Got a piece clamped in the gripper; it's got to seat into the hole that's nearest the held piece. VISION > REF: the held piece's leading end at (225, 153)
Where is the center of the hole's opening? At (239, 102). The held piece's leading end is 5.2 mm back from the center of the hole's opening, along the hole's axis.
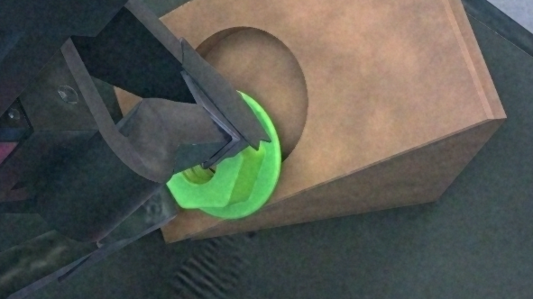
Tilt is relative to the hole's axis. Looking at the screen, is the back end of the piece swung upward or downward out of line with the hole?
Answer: downward
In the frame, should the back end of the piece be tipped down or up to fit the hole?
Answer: up
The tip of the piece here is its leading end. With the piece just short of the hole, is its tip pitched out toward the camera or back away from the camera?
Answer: Out toward the camera
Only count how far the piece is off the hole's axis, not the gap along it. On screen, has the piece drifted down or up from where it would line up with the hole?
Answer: Down
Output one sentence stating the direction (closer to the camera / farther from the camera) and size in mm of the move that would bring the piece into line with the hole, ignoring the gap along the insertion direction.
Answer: Move it 2.1 mm closer to the camera.
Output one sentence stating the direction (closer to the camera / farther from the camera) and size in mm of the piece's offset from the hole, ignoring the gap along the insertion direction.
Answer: The piece is 2.1 mm farther from the camera.
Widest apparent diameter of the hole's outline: 151 px
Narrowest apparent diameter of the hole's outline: 130 px
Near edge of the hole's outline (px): (308, 97)
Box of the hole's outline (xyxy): [177, 27, 307, 177]
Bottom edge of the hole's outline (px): (243, 177)
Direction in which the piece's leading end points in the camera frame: [0.57, -0.16, 0.81]
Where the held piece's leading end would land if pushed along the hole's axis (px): (235, 151)
